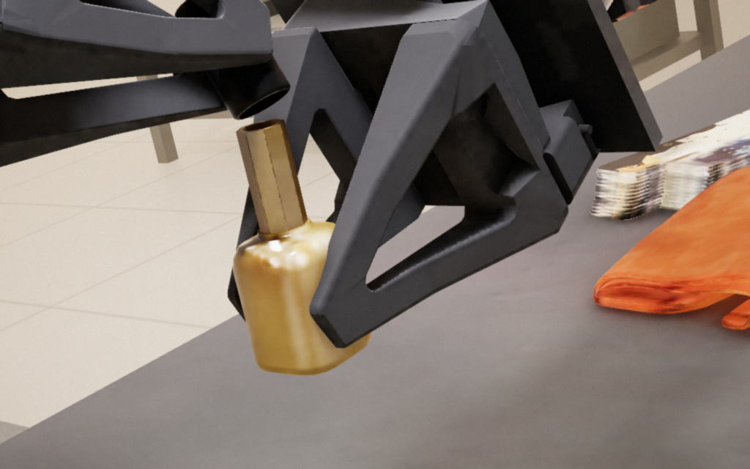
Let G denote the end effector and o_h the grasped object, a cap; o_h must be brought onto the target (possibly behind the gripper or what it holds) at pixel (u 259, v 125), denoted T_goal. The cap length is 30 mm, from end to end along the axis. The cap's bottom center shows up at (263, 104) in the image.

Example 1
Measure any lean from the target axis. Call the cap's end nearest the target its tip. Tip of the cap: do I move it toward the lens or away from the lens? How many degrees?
Away from the lens, 21°

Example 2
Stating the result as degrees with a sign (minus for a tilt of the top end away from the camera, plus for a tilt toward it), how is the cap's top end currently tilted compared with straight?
-21°

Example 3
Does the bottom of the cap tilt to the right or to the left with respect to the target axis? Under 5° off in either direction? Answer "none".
Right

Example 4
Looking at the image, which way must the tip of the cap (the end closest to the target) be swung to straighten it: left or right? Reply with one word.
left

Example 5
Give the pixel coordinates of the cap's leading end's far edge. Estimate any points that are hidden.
(267, 108)

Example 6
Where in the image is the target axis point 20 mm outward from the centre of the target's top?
(240, 43)

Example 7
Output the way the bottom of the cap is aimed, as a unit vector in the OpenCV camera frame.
[0.51, 0.86, -0.06]

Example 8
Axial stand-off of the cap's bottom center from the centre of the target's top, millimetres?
5 mm

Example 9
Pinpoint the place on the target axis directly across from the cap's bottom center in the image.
(255, 106)

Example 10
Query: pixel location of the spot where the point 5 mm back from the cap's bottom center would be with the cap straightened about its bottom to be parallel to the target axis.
(258, 84)

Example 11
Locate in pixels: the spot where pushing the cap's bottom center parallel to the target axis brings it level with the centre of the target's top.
(267, 123)
